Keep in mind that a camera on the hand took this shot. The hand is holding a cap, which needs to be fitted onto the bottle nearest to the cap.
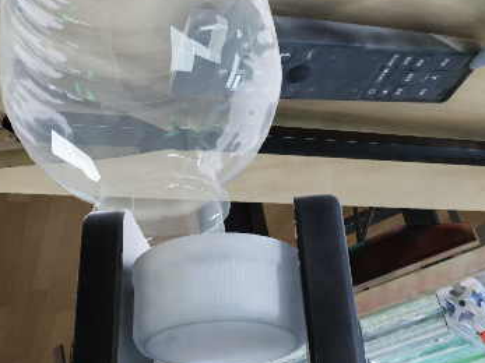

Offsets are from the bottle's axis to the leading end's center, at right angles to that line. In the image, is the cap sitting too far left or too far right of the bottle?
Right
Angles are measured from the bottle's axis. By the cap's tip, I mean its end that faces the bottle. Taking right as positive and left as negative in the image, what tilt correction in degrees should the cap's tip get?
-7°
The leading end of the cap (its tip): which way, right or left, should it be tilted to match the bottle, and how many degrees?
Left, 7°
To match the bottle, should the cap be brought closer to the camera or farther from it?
Farther
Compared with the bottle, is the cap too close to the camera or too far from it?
Too close
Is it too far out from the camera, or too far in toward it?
Too far in toward the camera, 17 mm.
